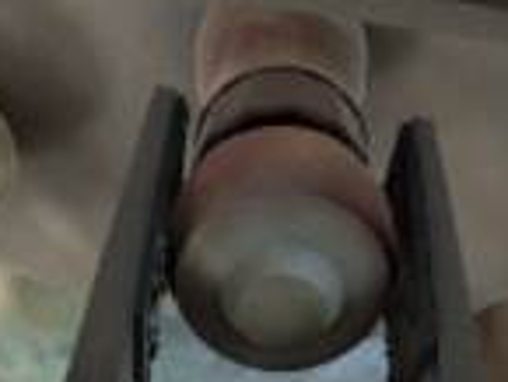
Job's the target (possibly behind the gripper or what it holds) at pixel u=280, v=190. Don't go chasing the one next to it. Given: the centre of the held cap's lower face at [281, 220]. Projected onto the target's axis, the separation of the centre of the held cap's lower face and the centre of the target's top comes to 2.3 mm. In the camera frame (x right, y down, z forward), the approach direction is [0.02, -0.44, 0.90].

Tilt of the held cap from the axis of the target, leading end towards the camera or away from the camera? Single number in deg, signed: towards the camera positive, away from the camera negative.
1.1
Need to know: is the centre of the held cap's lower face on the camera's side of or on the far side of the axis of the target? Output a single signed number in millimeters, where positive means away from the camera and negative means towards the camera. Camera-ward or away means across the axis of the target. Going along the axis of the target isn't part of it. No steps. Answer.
5.2
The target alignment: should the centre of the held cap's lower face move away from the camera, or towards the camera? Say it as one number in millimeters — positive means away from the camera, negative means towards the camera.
-5.2
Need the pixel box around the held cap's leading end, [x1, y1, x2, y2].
[178, 125, 383, 305]
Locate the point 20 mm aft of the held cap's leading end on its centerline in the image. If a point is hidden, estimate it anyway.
[282, 278]
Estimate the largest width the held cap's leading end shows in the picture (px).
205
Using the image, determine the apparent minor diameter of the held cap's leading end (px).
180
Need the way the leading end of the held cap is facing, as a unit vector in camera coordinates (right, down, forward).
[0.01, -0.46, 0.89]
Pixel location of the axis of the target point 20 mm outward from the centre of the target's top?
[279, 242]
